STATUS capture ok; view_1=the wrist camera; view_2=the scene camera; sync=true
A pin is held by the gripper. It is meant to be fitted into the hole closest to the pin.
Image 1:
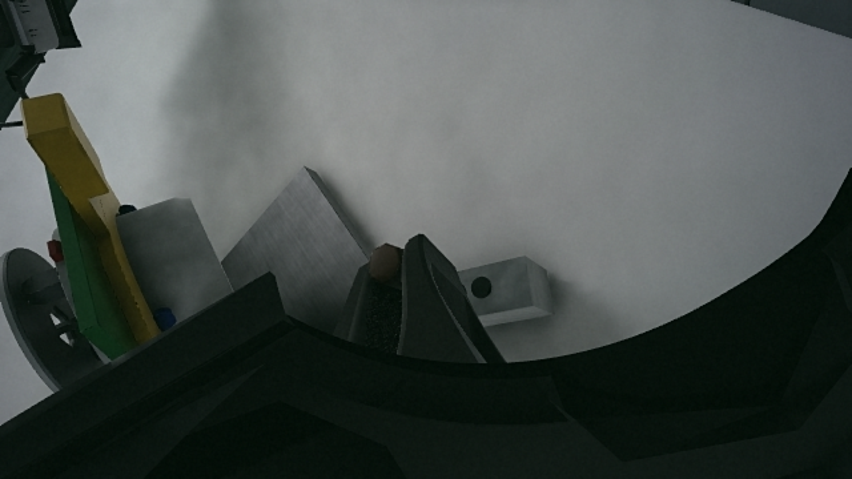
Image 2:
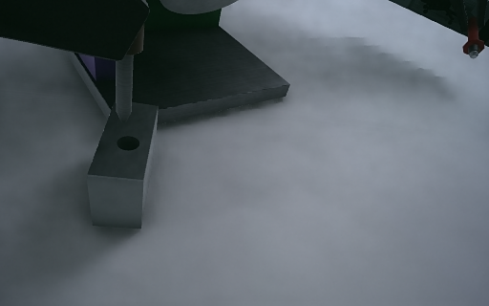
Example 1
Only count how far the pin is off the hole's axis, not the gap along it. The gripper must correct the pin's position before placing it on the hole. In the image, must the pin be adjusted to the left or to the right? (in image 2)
To the right
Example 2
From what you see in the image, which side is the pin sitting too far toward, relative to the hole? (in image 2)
The left
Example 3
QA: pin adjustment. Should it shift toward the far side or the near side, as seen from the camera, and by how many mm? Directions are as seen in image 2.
Near side, 5 mm
